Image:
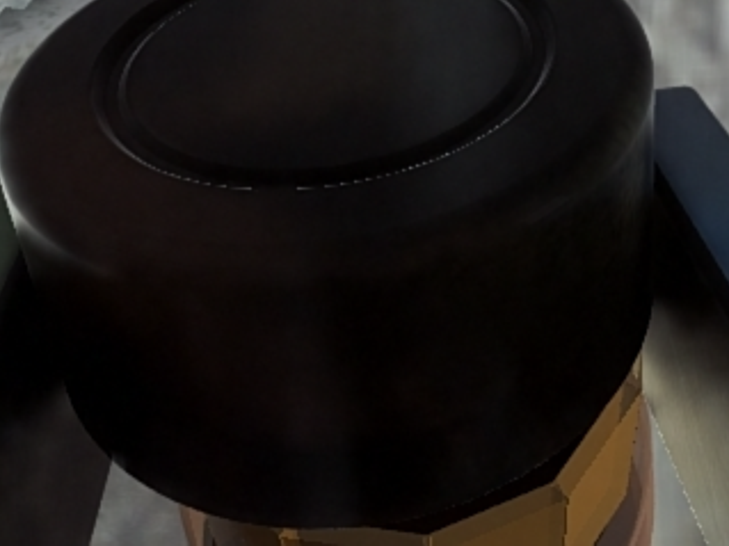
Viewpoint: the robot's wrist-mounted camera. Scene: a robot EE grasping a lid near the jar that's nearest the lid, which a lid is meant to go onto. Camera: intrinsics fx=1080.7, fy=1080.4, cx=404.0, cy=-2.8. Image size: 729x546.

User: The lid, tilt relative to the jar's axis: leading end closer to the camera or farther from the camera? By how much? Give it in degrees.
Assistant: 12° closer

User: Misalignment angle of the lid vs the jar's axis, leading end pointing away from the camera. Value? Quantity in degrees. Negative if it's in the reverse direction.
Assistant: -12

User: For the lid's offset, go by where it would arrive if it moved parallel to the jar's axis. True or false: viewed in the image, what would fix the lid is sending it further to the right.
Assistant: True

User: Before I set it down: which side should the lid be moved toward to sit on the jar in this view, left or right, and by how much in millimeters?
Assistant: Right, 2.8 millimeters

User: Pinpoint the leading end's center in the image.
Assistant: (357, 267)

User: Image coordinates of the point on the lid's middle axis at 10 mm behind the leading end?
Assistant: (342, 159)

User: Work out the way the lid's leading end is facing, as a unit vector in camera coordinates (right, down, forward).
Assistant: [0.08, 0.88, 0.46]

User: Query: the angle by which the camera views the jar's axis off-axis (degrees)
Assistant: 34

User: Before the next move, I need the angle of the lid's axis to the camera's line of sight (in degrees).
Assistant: 49

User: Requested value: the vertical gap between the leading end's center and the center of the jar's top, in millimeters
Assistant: 5.6

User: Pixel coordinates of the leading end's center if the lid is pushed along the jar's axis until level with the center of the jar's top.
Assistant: (363, 310)

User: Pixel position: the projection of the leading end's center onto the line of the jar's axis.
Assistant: (393, 262)

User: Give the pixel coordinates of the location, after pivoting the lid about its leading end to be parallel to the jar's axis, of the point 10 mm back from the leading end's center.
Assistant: (344, 180)

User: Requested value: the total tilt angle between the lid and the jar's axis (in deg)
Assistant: 12
